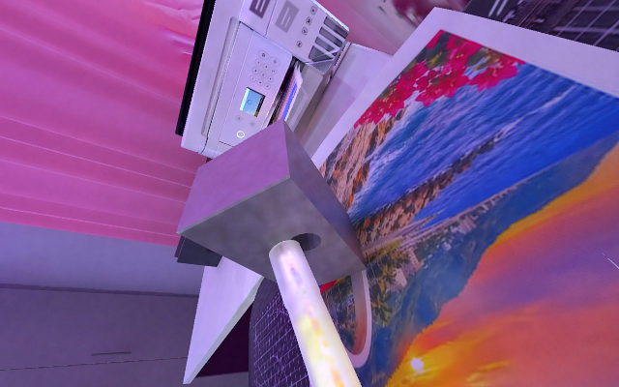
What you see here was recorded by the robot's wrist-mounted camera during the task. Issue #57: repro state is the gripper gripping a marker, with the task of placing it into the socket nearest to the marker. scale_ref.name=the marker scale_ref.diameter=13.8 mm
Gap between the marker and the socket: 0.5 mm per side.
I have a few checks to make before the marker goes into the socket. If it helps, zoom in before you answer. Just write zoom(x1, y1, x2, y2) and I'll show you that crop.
zoom(210, 197, 400, 387)
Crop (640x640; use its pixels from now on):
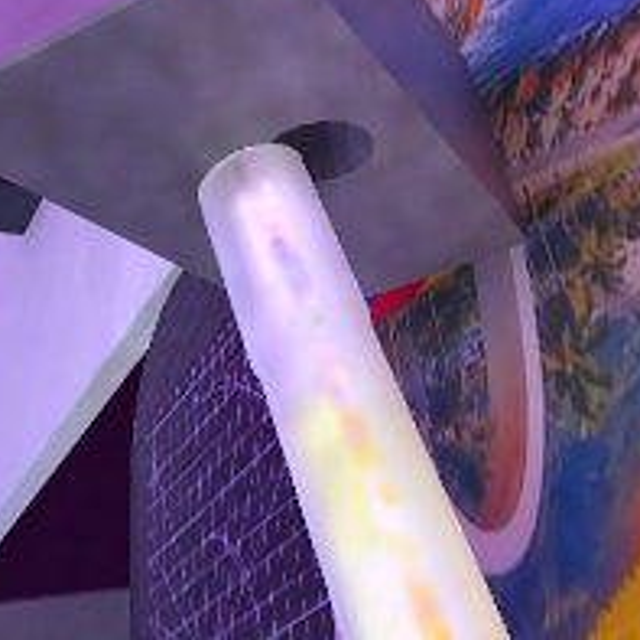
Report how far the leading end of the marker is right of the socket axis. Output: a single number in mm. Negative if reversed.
-10
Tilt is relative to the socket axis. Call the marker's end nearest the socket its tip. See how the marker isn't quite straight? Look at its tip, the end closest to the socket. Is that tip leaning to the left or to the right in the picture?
Left
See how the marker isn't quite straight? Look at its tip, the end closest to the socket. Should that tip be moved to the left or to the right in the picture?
Right
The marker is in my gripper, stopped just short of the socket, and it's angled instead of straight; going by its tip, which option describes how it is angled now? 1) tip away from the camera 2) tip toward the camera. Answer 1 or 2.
1
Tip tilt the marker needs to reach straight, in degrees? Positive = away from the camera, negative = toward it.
-2°
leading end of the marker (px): (248, 172)
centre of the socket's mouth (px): (319, 153)
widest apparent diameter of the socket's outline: 111 px
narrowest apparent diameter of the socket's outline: 59 px
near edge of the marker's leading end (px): (242, 141)
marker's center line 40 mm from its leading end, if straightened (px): (273, 567)
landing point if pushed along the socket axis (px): (247, 158)
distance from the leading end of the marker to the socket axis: 10 mm
